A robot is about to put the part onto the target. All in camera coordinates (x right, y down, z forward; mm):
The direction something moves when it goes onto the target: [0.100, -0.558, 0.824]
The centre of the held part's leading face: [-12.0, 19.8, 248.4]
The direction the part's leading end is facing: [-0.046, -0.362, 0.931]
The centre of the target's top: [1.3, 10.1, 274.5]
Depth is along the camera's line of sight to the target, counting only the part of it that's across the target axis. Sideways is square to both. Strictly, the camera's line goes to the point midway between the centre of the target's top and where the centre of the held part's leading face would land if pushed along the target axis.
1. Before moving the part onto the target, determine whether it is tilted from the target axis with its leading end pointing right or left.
left

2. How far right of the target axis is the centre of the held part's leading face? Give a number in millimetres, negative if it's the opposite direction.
-11

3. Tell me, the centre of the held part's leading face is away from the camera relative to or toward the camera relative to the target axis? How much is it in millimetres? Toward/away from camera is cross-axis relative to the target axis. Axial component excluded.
toward, 5 mm

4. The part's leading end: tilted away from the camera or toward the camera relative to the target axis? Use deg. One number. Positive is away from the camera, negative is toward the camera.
14
